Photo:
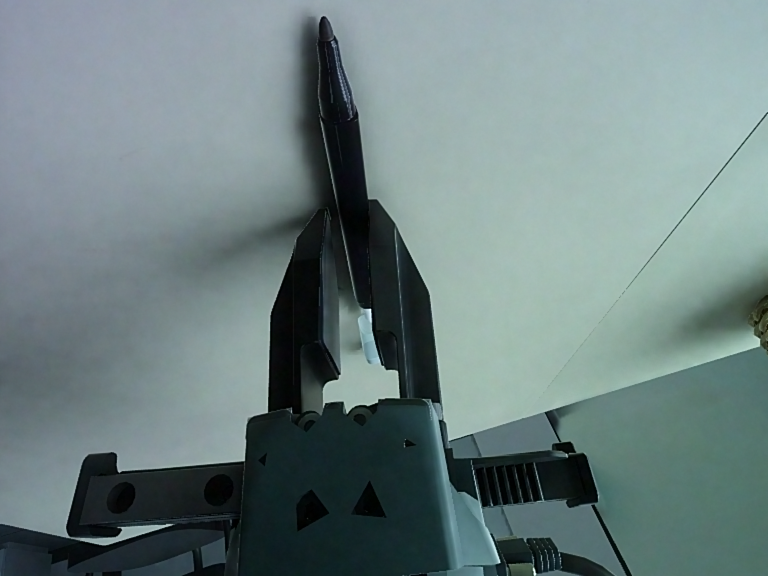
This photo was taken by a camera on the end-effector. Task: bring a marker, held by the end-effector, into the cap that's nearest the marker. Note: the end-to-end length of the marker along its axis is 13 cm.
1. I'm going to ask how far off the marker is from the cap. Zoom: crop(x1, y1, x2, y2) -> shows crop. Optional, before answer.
crop(310, 260, 410, 360)
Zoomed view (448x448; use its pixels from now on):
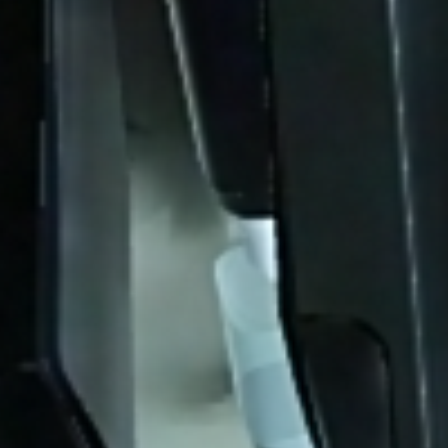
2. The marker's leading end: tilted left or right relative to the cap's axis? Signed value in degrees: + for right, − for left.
1
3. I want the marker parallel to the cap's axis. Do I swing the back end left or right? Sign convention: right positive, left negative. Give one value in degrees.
1
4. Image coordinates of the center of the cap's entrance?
[271, 283]
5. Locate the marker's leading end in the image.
[272, 277]
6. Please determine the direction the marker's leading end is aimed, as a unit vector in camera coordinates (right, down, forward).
[0.05, 0.56, 0.83]
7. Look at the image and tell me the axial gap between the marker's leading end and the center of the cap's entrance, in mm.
0.5 mm
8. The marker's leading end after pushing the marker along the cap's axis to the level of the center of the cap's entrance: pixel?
[272, 279]
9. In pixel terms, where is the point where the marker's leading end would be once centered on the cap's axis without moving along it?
[271, 280]
